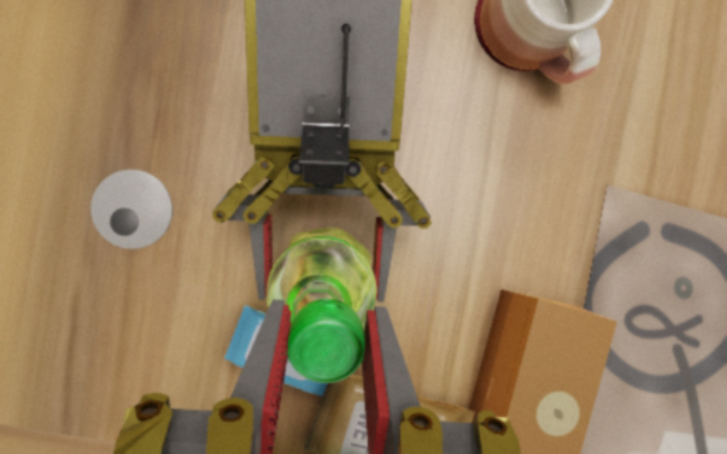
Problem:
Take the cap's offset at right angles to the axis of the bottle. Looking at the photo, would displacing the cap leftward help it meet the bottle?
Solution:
Yes

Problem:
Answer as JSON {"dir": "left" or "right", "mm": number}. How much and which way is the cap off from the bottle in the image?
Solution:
{"dir": "right", "mm": 4.8}

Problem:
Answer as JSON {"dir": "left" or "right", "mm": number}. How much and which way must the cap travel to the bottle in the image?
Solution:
{"dir": "left", "mm": 4.8}

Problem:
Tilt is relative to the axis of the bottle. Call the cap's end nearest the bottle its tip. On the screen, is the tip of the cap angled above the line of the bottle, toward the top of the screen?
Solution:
Yes
